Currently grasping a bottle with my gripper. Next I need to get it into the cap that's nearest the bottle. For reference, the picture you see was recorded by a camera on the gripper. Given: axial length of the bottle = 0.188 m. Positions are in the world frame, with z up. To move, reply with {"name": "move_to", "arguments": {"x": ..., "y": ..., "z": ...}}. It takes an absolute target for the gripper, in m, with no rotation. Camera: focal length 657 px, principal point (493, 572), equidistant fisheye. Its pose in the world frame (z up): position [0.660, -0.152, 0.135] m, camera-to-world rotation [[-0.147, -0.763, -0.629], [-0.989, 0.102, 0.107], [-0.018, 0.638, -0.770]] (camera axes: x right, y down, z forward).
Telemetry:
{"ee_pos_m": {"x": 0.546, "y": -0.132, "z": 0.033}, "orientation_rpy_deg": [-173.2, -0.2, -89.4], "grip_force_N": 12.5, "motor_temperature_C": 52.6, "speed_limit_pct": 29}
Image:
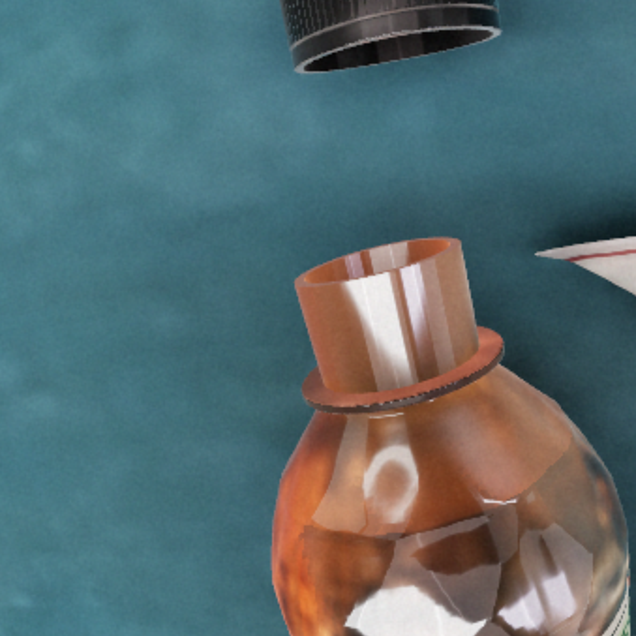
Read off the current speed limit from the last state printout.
29%
